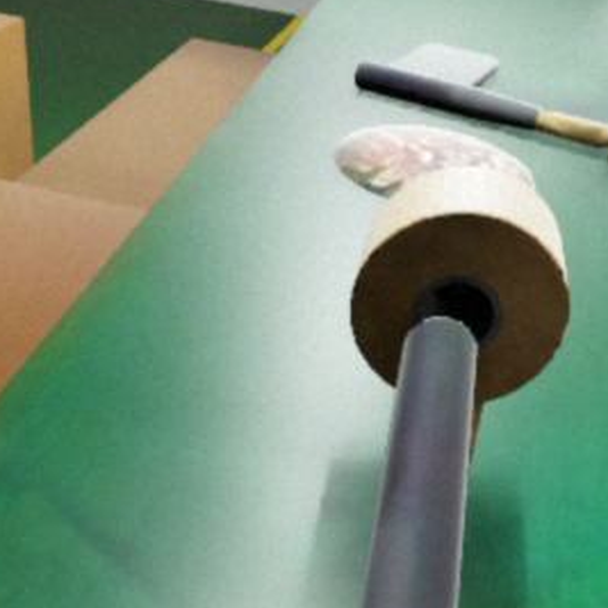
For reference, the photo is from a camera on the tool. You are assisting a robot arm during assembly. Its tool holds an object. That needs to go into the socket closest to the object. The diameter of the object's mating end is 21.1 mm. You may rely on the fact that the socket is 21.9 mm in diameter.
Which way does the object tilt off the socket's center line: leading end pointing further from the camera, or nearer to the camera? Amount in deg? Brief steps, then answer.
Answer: If it were straight, the object would be seen about 29° from end-on
It's seen about 37° from end-on
Its tail end leans 37 - 29 = 8° further from the camera, so its leading end points nearer to the camera
Answer: 8° nearer
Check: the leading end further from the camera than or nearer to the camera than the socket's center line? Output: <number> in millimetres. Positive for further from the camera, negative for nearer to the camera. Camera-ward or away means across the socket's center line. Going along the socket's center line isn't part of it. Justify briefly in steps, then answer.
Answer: Leading end at (440, 340), socket at (456, 316)
Gap along the axis ≈ 9.3 mm
Pushed straight in, it lands at (442, 325)
Its miss has a component of 9.6 px further from the camera
Scale that way ≈ 2.97 px/mm
Offset = 9.6 / 2.97 = 3.2 mm
Answer: +3.2
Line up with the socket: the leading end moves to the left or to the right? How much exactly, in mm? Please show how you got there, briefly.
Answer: Leading end at (440, 340), socket at (456, 316)
Gap along the axis ≈ 9.3 mm
Pushed straight in, it lands at (442, 325)
Its miss has a component of 13.7 px to the left
Scale that way ≈ 3.36 px/mm
Offset = 13.7 / 3.36 = 4.1 mm
Answer: 4.1 mm right
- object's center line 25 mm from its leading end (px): (434, 396)
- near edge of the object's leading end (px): (442, 314)
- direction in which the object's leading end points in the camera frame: [0.20, -0.72, 0.66]
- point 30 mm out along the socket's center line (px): (453, 368)
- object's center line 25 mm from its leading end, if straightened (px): (436, 386)
